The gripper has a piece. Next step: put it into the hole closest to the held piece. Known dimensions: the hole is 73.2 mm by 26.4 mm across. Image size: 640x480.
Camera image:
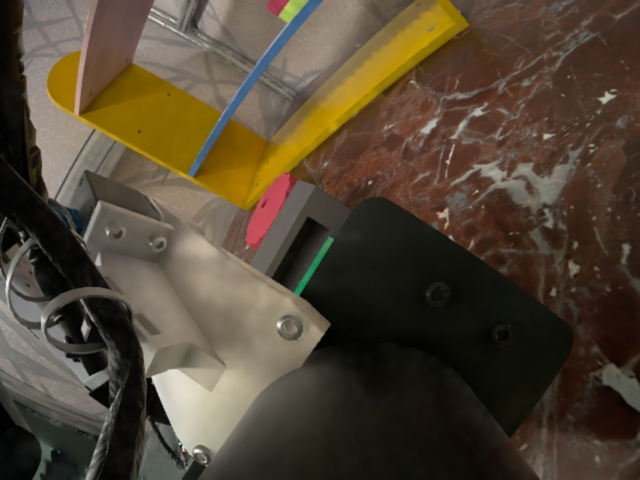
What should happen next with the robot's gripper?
Tilt the piece's tail end 7.0° right and 4.6° down in the image, pivoting on its leading end. Shift the piece 13.0 mm left and 11.7 mm up in the image. Then slide it straight in.

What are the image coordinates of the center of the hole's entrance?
(297, 263)

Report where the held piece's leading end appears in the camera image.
(316, 278)

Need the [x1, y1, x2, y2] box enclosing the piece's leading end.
[283, 235, 349, 318]

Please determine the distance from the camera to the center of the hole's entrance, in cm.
24.9 cm

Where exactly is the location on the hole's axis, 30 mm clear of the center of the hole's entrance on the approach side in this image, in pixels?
(310, 278)

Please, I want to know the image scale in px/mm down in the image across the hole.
1.2

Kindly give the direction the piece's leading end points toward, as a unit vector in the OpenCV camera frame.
[-0.26, -0.22, 0.94]

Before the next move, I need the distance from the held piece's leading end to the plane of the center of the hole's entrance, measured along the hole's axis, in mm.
8.5

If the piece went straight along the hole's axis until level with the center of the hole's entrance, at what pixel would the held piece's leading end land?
(312, 274)
